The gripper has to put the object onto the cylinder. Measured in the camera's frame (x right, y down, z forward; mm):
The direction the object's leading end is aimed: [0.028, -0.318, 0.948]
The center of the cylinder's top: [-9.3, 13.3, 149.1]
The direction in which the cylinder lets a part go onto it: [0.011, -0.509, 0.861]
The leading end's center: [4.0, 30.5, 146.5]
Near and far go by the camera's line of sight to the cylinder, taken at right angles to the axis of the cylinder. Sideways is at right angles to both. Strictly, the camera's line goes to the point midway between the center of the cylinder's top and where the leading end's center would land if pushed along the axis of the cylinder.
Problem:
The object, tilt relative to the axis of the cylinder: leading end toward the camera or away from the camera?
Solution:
Away
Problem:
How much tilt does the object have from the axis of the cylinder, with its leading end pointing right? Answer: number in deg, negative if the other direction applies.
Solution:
1
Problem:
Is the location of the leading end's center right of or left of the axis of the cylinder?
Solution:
Right
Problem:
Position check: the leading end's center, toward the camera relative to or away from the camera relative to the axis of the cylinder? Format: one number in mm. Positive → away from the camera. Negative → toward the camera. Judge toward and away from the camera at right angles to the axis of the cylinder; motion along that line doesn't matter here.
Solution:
12.9
